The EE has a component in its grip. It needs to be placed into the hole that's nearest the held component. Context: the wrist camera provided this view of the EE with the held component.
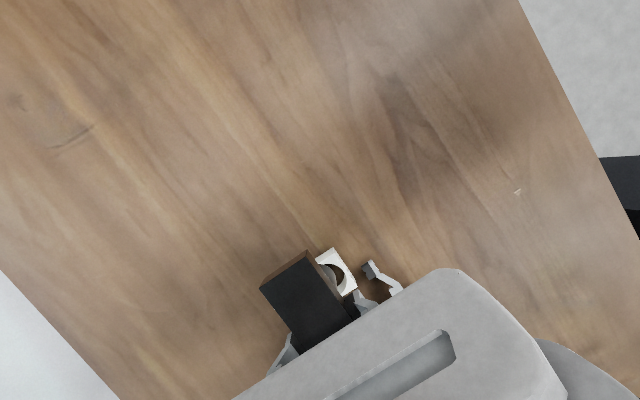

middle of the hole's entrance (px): (328, 281)
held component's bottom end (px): (319, 279)
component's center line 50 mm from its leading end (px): (318, 307)
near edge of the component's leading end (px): (318, 263)
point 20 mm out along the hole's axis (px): (329, 291)
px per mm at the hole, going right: 0.9
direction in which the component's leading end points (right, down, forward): [0.01, -0.11, 0.99]
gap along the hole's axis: 3.3 mm
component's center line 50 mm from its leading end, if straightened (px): (319, 308)
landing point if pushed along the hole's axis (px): (319, 278)
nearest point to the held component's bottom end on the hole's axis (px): (328, 283)
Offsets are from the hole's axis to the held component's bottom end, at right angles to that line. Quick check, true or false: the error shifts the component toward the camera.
True
